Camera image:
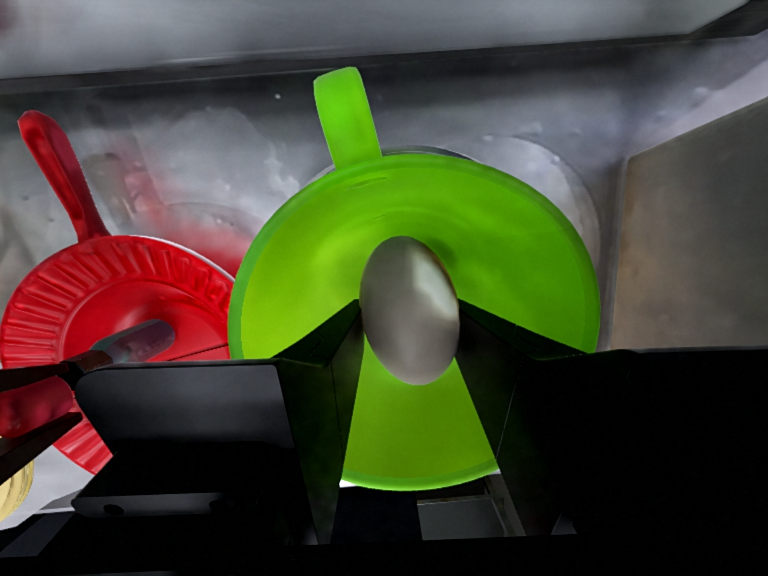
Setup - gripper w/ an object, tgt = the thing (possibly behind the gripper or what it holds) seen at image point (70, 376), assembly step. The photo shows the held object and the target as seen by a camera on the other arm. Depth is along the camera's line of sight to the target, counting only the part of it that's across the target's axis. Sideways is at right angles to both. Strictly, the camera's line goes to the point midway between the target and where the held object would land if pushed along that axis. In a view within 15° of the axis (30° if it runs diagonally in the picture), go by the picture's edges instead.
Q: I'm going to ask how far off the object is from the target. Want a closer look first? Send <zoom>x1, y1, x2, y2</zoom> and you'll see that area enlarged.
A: <zoom>0, 310, 130, 440</zoom>
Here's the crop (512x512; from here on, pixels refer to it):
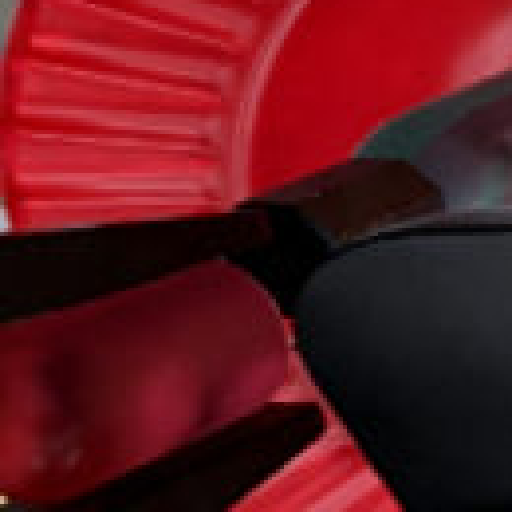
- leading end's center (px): (225,331)
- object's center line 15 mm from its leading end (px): (26,409)
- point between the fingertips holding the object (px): (267,310)
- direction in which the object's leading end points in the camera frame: [0.18, -0.15, 0.97]
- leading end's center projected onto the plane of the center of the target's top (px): (283,303)
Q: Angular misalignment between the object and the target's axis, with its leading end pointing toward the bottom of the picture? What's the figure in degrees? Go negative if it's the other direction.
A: 7
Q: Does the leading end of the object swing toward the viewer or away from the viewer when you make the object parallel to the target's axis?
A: away
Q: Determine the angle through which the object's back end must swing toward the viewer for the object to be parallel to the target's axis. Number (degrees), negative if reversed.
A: 10
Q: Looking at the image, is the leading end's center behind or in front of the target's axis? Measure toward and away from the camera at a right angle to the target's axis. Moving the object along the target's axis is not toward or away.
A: behind
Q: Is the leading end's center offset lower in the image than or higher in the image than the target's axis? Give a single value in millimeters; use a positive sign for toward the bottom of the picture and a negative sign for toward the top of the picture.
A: 4.9
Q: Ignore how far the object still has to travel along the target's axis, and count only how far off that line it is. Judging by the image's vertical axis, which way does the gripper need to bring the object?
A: Up
